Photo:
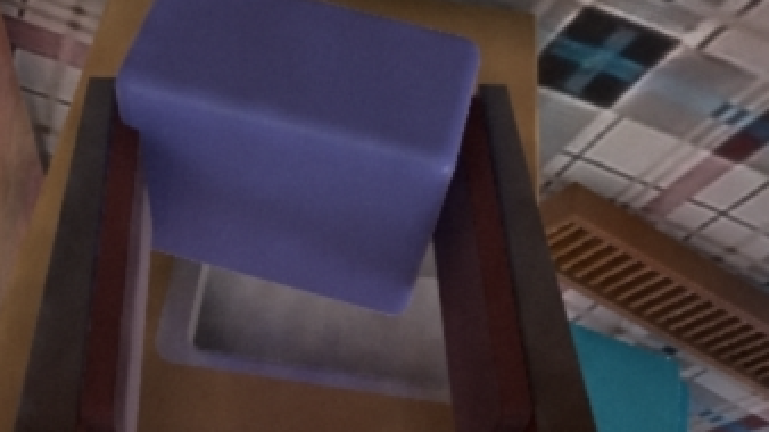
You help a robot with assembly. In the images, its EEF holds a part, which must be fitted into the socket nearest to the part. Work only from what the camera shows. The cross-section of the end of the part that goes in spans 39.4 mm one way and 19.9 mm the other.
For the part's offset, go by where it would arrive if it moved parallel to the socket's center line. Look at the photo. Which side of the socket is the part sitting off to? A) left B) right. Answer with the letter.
A

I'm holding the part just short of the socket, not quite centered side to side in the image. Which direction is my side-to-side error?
Leftward.

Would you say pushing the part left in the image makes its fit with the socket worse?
Yes

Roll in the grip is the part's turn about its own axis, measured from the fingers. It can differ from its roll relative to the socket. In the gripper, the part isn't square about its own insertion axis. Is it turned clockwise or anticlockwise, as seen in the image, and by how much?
clockwise, 17°

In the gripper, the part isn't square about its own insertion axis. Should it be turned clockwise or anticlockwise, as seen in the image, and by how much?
anticlockwise, 17°

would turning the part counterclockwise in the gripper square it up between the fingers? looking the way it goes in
yes

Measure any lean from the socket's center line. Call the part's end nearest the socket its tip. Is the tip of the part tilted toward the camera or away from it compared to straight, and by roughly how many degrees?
Away from the camera, 3°

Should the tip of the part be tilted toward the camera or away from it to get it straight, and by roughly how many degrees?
Toward the camera, 3°

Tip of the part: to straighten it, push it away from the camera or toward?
Toward

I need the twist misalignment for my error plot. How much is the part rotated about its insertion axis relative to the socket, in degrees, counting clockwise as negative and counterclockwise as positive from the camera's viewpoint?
-8°

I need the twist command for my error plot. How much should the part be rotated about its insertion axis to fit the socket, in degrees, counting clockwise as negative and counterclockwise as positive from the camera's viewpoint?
8°
